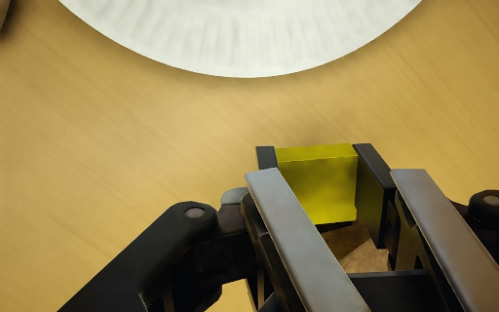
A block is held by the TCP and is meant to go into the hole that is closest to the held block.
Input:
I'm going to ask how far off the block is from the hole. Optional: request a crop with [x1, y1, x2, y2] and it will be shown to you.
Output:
[220, 90, 430, 300]
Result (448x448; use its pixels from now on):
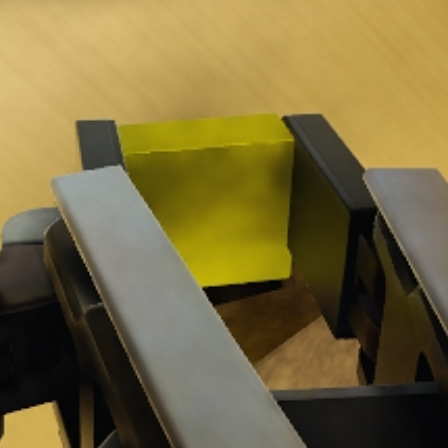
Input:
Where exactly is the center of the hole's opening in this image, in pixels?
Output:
[201, 288]
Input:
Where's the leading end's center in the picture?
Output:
[193, 270]
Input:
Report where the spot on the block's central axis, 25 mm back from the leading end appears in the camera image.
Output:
[198, 142]
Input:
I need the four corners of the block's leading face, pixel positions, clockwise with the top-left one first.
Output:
[98, 261], [267, 244], [292, 279], [112, 298]
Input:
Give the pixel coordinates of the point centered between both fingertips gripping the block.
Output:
[194, 168]
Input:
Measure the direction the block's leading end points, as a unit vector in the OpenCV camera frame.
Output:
[0.02, 0.91, 0.40]
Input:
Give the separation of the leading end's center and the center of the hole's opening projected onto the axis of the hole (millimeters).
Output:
9.0 mm
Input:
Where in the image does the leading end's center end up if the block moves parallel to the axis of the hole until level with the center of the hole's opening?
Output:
[202, 312]
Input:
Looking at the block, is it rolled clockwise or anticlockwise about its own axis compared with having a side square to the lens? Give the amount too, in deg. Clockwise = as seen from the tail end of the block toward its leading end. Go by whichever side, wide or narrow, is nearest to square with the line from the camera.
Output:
anticlockwise, 17°
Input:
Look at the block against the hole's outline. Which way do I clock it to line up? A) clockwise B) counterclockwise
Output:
A
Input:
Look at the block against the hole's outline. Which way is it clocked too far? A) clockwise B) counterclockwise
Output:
B
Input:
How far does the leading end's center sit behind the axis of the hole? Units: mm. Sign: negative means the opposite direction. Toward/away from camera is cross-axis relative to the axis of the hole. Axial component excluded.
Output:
-8.0
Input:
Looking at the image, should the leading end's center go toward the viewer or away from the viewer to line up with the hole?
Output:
away
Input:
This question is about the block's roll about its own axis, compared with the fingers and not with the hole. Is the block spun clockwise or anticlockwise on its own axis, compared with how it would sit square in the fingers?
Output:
anticlockwise
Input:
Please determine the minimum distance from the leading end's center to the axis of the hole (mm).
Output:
8.0 mm
